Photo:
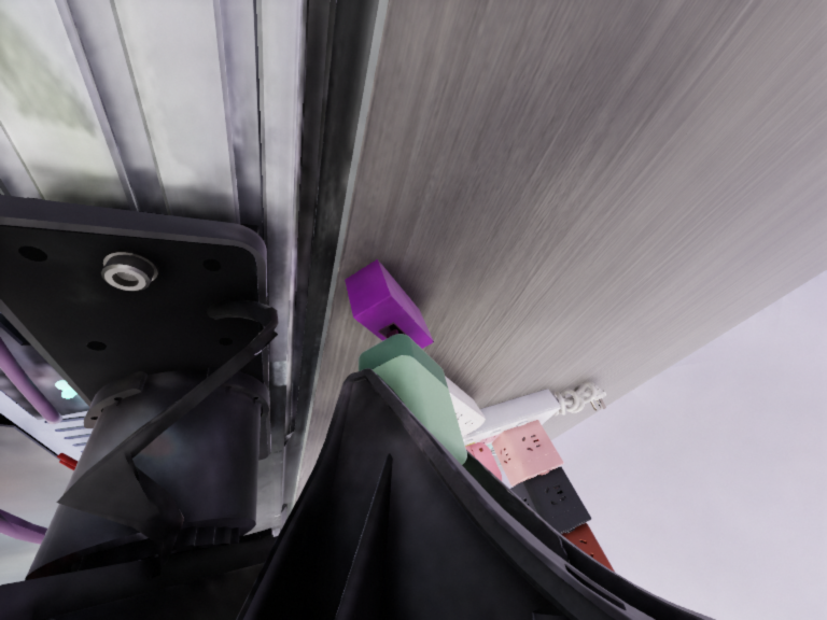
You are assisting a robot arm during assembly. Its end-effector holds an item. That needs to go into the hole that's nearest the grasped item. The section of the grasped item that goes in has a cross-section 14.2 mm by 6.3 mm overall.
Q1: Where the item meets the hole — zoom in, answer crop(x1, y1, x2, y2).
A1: crop(340, 320, 500, 480)
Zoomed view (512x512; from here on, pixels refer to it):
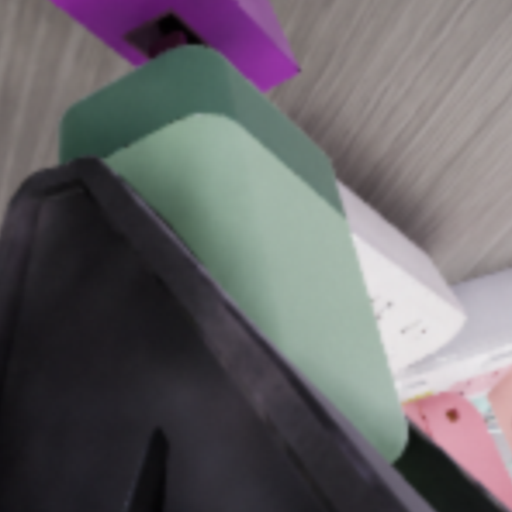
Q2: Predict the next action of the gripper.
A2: Swing the item's rear end 8° right and 8° farther from the camera, pivoting on its leading end. Twist it 4° clockwise, as seen from its rear end. Move the item 1.6 mm left. Then push it straight in.
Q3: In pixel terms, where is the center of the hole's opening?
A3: [173, 47]
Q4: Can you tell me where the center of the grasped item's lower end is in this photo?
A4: [188, 59]
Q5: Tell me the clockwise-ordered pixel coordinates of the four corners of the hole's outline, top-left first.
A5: [127, 38], [171, 12], [216, 55], [175, 78]
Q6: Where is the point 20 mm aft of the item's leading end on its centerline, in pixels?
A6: [204, 159]
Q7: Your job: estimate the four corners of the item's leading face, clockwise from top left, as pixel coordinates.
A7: [147, 45], [179, 27], [227, 72], [196, 89]
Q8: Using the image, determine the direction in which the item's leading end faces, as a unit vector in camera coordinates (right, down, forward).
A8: [-0.16, -0.66, 0.74]
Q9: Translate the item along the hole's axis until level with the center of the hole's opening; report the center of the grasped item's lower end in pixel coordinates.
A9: [183, 43]
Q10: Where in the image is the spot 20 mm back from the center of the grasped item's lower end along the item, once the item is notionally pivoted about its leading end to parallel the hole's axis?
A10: [225, 164]
